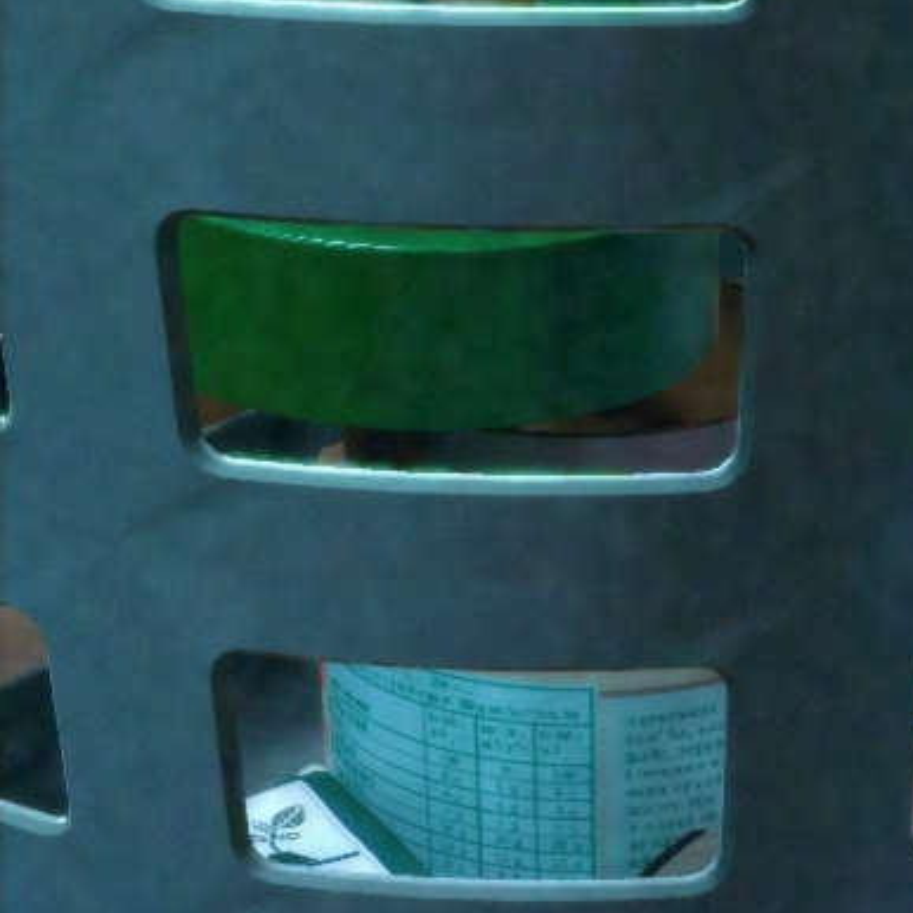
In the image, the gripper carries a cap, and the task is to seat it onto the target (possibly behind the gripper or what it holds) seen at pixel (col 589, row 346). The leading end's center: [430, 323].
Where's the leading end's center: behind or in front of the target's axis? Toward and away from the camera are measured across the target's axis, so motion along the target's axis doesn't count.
in front

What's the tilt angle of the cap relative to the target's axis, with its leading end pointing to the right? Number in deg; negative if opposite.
-2

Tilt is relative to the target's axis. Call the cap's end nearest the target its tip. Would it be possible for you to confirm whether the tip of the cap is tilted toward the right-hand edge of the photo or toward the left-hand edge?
It is tilted toward the left-hand edge.

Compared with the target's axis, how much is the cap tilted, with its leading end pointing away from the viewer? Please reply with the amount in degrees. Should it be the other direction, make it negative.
1

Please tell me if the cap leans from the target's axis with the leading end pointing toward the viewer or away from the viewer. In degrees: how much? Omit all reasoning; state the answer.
1° away

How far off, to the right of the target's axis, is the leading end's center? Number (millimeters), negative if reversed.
-18.6

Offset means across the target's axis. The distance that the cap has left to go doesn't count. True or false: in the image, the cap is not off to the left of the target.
False

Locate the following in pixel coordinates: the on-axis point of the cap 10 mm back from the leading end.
[430, 241]

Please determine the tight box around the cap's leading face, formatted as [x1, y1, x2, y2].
[138, 231, 718, 432]

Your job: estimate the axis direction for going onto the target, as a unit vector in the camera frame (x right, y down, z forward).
[-0.01, 0.93, 0.36]

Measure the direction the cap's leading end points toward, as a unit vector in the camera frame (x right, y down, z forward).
[-0.04, 0.93, 0.37]

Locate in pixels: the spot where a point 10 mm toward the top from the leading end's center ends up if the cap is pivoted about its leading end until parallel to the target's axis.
[428, 241]
